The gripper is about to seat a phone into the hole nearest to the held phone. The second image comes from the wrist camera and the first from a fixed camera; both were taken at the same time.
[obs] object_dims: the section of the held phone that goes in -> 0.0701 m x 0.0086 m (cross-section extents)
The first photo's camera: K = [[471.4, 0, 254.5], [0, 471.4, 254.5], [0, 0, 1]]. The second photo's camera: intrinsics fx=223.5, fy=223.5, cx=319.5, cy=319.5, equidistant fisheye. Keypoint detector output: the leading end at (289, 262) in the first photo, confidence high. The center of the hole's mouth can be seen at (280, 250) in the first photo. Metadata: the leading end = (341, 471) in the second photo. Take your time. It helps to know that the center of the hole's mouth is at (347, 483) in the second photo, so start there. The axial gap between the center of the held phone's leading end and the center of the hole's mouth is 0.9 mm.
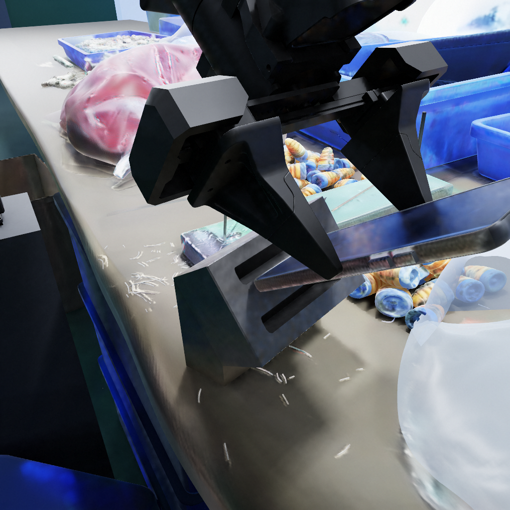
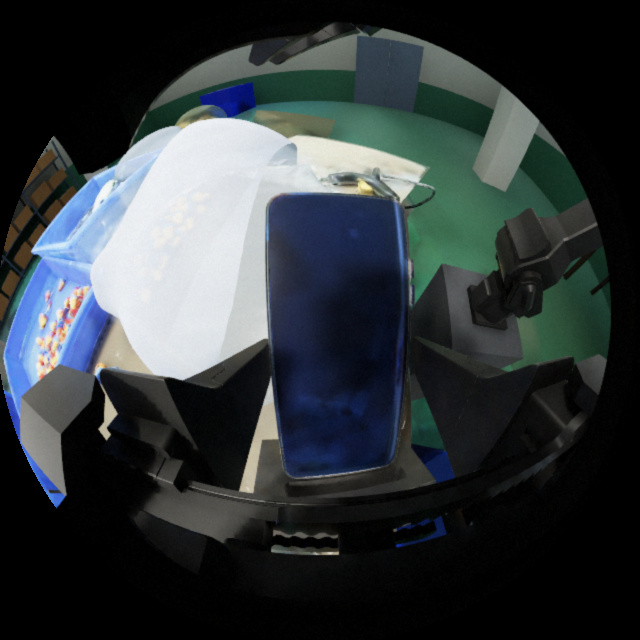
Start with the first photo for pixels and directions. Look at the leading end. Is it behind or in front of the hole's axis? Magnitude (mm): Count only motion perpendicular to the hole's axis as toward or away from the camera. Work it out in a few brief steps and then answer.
The first photo: leading end at (289, 262), hole at (280, 250)
The second photo: leading end at (341, 471), hole at (347, 483)
Let g be the gap along the axis, d the offset away from the first photo's camera, and s the offset downward in the first photo
s ≈ 9.4 mm
In the first photo it looks 3.6 mm out along the axis: 0.6 g + 0.8 d - 0.02 s = 3.6
In the second photo it looks -4.0 mm across the axis (right is positive): -1.0 d = -4.0
Solving: g = 1.0 mm, d = 4.0 mm
So: 4.0 mm behind
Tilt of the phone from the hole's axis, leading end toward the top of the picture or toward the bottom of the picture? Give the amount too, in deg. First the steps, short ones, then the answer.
Leading end at (289, 262)
50 mm back along its center line: (342, 249)
If it were straight, that would be at (342, 248)
The difference has a component of 0.7 px toward the bottom of the picture
At about 1.79 px/mm, that's 0.7 / 1.79 = 0.4 mm
Its back end leans asin(0.4 / 50) = 0° that way
So: 0°
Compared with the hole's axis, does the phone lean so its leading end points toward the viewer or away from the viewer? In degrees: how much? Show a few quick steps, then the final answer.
If it were straight, the phone would be seen about 38° from end-on
It's seen about 37° from end-on
Its back end leans 38 - 37 = 1° toward the viewer, so its leading end points away from the viewer
So: 1° away
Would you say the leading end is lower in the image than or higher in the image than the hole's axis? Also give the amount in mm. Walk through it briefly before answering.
Leading end at (289, 262), hole at (280, 250)
Gap along the axis ≈ 0.9 mm
Pushed straight in, it lands at (288, 262)
Its miss has a component of 14.6 px toward the bottom of the picture
Scale that way ≈ 1.55 px/mm
Offset = 14.6 / 1.55 = 9.4 mm
So: 9.4 mm lower
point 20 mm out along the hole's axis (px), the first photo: (298, 244)
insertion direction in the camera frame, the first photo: [-0.53, 0.17, 0.83]
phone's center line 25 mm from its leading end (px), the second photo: (342, 442)
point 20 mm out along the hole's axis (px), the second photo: (348, 460)
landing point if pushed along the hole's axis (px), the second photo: (341, 472)
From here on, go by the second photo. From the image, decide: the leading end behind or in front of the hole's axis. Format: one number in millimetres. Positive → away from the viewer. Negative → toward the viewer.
9.5
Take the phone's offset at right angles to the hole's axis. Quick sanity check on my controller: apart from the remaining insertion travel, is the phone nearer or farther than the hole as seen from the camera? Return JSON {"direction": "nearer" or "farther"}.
{"direction": "farther"}
